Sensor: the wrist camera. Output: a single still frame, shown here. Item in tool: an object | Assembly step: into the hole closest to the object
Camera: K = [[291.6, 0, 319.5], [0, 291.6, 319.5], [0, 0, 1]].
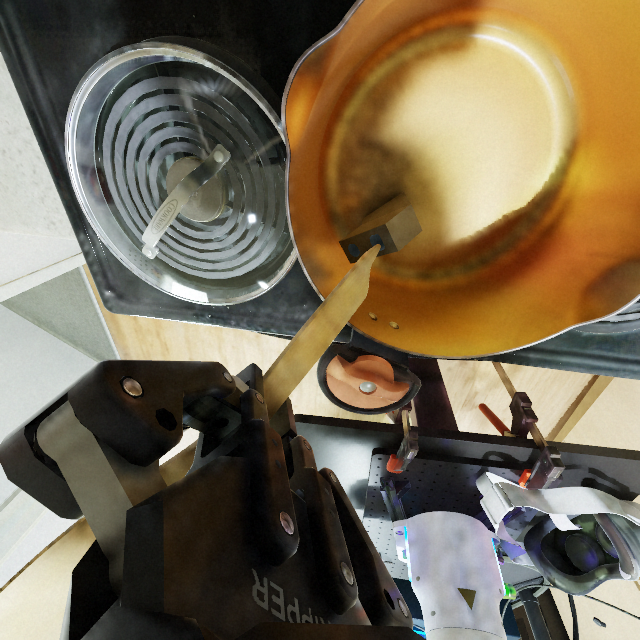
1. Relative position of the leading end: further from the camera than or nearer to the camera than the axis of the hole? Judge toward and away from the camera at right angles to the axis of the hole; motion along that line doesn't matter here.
Nearer
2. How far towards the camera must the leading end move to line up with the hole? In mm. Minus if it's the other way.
-4.3
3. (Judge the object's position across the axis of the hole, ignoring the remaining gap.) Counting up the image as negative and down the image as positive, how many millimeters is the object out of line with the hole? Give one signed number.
+2.5 mm
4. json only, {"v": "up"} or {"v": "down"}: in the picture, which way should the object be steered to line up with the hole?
{"v": "up"}
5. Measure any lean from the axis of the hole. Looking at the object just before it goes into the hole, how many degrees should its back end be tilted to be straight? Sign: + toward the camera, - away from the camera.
-5°
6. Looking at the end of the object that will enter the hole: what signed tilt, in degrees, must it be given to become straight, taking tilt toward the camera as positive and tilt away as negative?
5°
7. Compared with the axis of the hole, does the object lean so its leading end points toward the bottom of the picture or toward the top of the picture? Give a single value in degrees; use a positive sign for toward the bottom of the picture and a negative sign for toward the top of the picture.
-8
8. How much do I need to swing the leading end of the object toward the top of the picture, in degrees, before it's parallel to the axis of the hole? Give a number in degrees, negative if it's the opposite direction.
-8
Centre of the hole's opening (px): [377, 242]
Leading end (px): [378, 245]
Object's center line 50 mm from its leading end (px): [345, 284]
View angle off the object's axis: 42°
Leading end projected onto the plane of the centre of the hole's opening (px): [382, 242]
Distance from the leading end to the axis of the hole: 5.0 mm
